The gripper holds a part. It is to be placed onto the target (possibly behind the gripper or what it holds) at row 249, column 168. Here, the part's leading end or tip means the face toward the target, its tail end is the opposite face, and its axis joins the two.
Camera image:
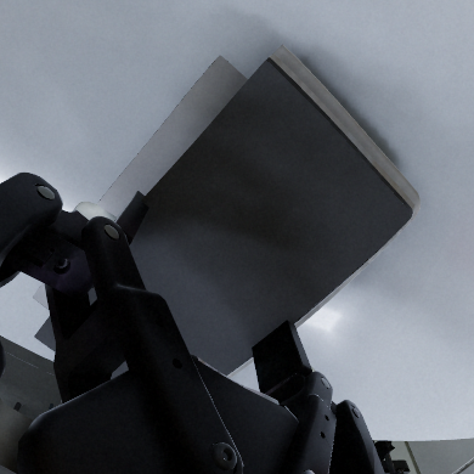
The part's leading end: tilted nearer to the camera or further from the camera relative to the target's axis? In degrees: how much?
1° further
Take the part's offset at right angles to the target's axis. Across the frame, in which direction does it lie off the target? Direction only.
right
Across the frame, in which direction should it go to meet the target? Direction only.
left
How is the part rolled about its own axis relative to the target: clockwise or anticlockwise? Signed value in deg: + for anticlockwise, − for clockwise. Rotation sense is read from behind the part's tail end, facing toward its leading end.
0
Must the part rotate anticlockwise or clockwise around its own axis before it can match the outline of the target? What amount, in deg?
0°
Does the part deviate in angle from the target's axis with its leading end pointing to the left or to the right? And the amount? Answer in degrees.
1° left
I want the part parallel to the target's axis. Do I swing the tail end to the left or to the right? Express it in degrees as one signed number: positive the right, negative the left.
-1
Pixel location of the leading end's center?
[224, 270]
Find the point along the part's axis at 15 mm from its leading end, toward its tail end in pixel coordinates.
[225, 287]
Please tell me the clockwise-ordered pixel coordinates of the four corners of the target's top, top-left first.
[222, 49], [353, 178], [138, 373], [31, 299]
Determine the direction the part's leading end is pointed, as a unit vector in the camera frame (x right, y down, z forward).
[0.00, -0.36, 0.93]
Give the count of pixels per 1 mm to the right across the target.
2.0
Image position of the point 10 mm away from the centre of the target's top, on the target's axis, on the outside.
[165, 258]
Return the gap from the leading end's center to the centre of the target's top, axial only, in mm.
15.2
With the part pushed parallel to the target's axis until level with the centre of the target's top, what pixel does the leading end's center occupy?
[223, 254]
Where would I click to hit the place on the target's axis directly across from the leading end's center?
[163, 264]
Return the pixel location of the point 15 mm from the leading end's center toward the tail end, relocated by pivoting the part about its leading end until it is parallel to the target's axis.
[224, 288]
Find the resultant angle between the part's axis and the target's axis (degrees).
2
